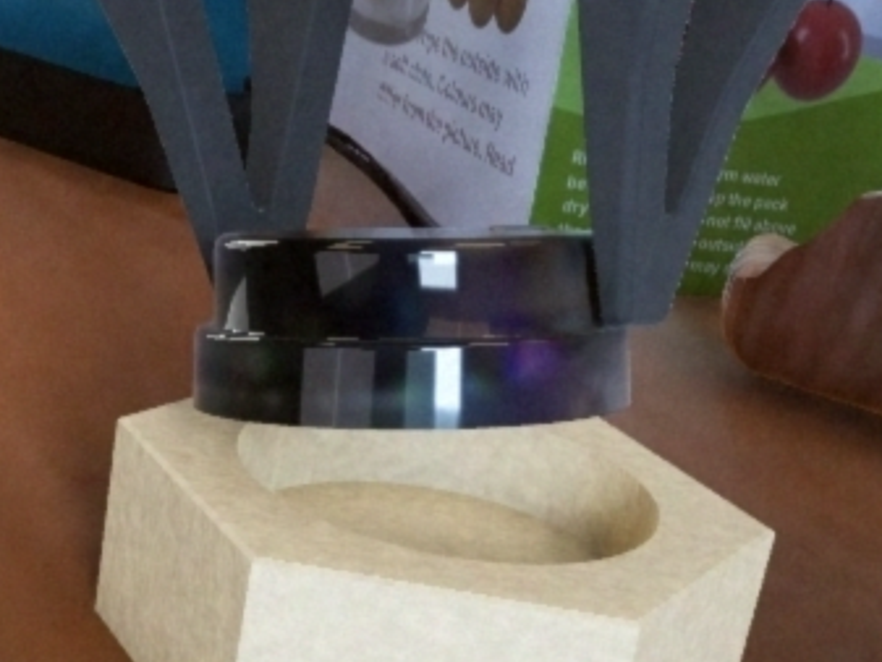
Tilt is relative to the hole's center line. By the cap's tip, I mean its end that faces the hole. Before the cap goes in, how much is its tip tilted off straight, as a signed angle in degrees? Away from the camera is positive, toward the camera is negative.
-11°

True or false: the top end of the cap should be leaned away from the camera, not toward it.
False

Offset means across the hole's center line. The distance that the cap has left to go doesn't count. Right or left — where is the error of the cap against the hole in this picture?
Left

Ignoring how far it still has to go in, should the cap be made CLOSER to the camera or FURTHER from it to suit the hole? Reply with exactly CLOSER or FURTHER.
FURTHER

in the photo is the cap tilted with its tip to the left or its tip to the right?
right
